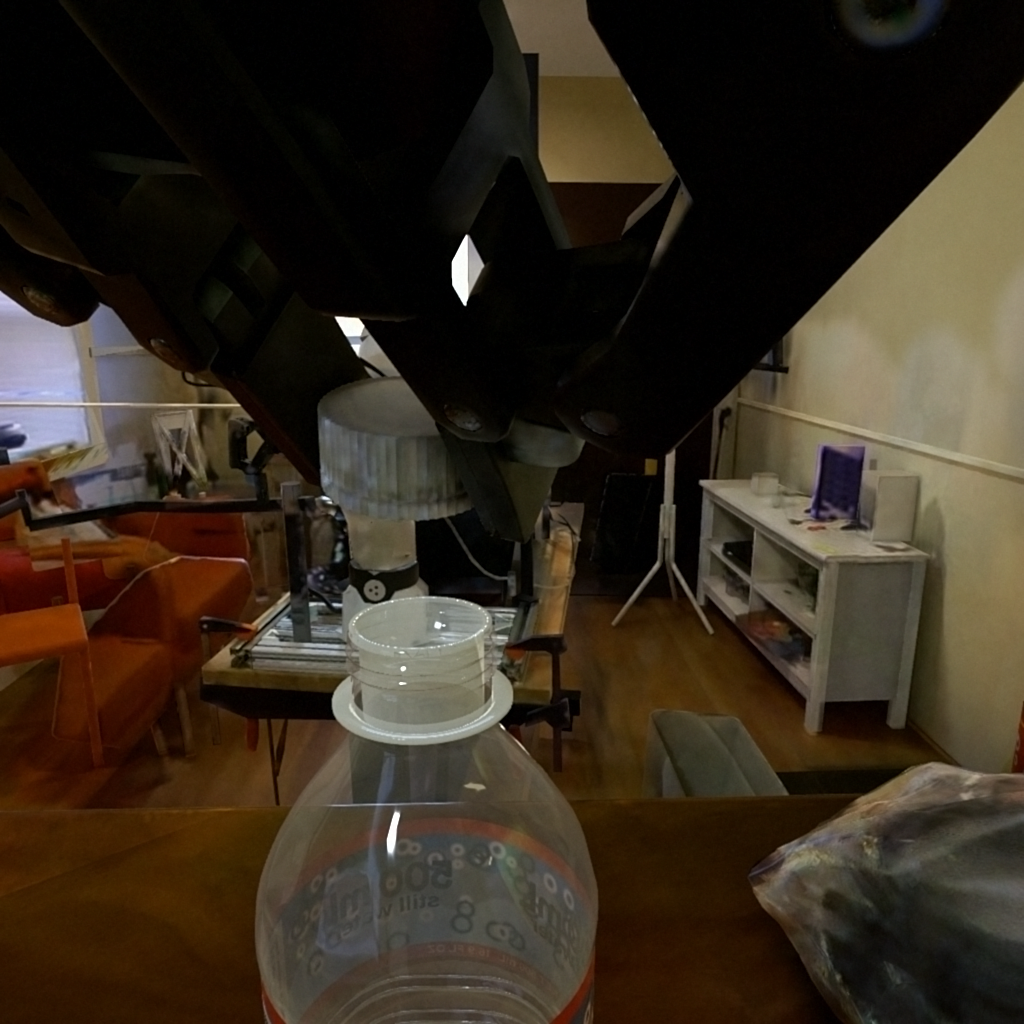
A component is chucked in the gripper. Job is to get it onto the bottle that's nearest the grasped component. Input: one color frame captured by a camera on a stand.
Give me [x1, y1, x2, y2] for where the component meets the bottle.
[150, 370, 540, 760]
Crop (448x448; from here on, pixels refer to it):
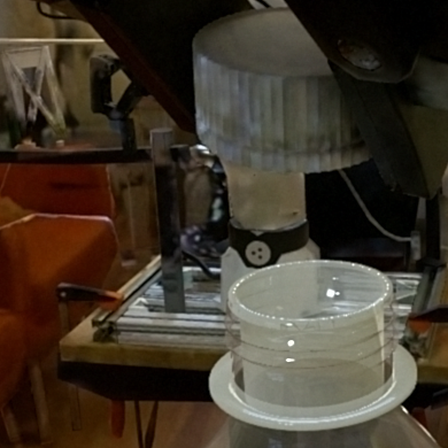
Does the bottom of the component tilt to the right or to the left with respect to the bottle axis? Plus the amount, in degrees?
0.5° left
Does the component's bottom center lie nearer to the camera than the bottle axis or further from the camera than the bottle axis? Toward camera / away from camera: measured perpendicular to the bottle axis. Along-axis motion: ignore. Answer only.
further
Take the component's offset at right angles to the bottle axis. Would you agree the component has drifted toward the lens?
No
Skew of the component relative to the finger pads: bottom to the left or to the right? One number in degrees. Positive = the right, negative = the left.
1.2
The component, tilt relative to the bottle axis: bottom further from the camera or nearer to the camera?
further
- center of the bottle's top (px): (311, 287)
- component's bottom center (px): (298, 127)
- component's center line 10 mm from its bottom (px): (297, 66)
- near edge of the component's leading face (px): (299, 175)
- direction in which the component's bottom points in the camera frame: [-0.05, 0.88, 0.48]
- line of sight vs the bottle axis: 68.5°
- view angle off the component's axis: 63.8°
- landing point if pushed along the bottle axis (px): (302, 271)
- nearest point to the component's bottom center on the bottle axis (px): (307, 136)
